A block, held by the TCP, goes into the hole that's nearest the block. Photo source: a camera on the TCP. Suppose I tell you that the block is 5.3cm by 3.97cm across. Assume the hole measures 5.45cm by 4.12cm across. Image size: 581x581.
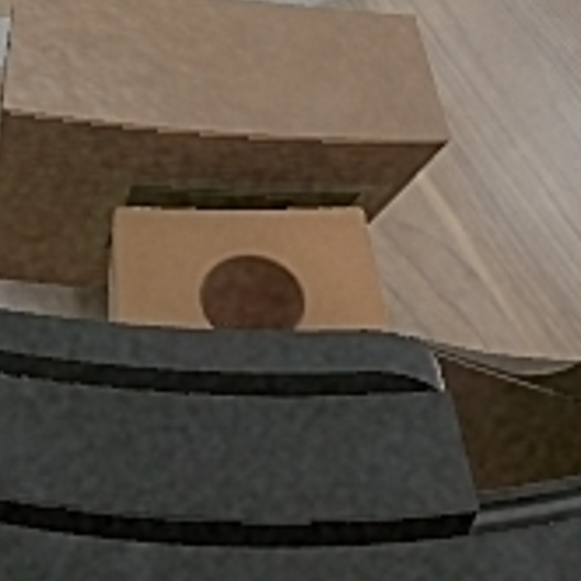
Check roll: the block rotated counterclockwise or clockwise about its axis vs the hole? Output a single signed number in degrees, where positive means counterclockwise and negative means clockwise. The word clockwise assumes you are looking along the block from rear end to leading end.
+7

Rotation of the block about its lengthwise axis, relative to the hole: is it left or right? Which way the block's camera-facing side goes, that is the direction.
left

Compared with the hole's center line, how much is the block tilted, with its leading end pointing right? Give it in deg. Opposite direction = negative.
0

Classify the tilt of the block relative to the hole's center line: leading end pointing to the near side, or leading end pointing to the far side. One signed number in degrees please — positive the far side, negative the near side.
+6

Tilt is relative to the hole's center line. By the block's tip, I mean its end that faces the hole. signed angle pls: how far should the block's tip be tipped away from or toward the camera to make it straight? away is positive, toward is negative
-6°

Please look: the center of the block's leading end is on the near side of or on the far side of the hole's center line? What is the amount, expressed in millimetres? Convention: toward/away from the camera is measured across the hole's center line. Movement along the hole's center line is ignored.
Unclear from this view: somewhere between 19.0 mm to the near side and 9.0 mm to the near side. A closer look or another angle would help.

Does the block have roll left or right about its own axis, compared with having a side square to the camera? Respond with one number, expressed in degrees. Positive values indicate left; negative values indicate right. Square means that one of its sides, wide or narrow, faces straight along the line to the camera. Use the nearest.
-10
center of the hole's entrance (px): (227, 225)
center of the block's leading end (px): (228, 249)
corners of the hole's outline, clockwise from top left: (132, 184), (362, 193), (302, 255), (103, 248)
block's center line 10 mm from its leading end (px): (232, 288)
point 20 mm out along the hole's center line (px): (235, 300)
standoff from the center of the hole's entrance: 10.9 mm
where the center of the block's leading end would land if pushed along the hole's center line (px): (224, 208)
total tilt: 6°
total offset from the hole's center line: 11.2 mm
